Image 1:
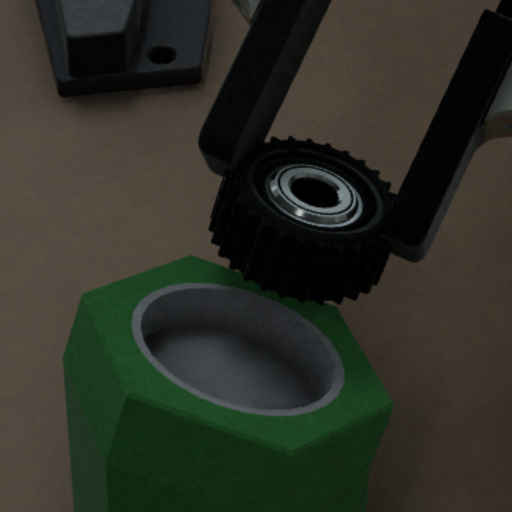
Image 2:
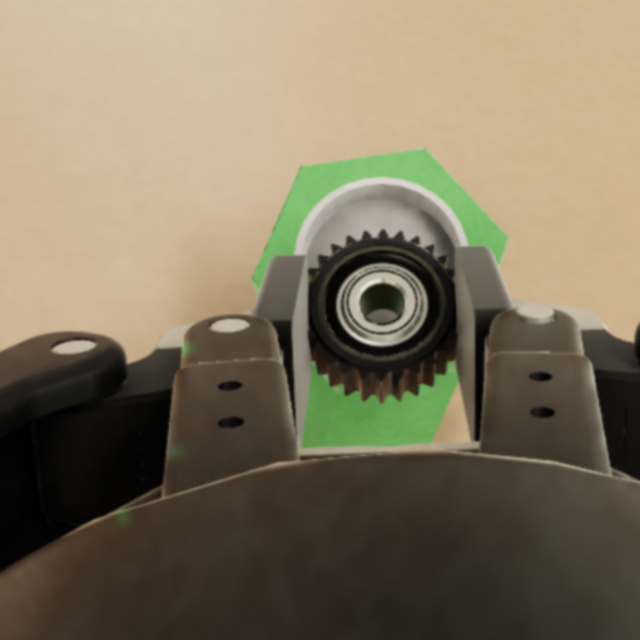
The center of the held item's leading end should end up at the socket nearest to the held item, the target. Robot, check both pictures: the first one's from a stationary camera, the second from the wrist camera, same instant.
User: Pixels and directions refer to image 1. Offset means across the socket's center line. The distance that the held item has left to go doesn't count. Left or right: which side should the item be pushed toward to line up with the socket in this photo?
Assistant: left
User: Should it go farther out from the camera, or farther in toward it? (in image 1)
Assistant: Farther in toward the camera, 17 mm.
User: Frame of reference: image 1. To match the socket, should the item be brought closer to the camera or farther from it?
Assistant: Closer
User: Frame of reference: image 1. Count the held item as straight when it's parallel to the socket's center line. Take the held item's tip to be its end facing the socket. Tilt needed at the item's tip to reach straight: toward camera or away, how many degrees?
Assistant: Toward, 6.7°
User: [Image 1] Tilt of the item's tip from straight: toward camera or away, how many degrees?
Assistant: Away, 6.7°
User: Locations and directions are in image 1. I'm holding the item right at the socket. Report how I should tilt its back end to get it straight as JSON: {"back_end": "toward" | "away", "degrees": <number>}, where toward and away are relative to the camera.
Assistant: {"back_end": "away", "degrees": 6.7}
